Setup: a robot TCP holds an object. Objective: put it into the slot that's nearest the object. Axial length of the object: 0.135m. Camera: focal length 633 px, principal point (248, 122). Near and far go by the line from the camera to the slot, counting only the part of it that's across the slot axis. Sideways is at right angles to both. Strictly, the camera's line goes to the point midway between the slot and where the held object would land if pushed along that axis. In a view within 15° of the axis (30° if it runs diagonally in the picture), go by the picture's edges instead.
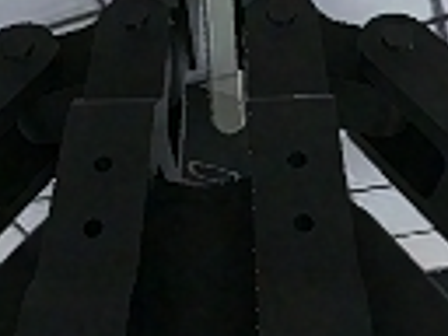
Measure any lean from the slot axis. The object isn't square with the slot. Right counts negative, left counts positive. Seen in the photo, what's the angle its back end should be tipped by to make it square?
-23°
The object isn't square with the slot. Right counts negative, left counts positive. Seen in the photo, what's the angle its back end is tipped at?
23°
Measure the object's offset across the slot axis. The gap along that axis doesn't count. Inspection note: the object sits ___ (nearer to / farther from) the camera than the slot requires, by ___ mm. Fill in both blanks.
Farther from, 3.6 mm
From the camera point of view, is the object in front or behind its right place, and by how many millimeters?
Behind, 3.6 mm
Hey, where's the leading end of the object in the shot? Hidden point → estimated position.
(230, 133)
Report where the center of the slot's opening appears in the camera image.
(214, 173)
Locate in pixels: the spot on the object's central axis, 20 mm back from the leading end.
(226, 79)
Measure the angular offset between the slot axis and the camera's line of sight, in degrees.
41 degrees
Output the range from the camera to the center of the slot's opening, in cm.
19.4 cm
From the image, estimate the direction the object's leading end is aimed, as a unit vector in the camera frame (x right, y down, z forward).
[0.03, 0.74, 0.67]
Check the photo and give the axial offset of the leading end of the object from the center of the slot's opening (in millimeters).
14.9 mm
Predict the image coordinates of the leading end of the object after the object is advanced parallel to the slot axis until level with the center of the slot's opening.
(214, 163)
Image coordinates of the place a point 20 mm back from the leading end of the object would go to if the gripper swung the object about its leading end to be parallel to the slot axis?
(255, 88)
